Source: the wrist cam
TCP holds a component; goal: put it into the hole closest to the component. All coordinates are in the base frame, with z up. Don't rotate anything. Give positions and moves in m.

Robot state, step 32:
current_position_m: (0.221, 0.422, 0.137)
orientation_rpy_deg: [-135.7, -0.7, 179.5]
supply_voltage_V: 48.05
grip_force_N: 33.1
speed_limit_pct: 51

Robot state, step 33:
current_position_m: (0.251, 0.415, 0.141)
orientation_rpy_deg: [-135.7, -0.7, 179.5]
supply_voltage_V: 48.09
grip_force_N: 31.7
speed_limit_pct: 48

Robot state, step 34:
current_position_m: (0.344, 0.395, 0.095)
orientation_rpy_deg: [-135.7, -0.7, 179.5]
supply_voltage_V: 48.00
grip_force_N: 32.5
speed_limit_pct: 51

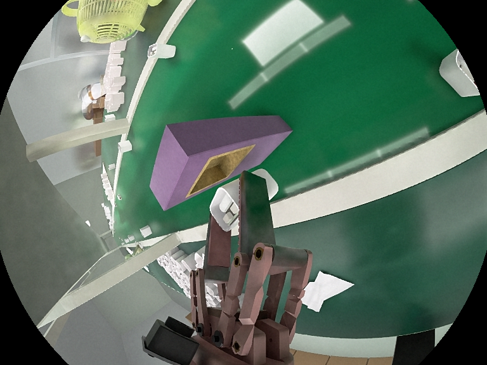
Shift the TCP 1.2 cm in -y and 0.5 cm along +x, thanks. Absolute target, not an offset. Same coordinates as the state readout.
(0.349, 0.383, 0.095)
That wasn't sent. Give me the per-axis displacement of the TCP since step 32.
(0.123, -0.027, -0.042)
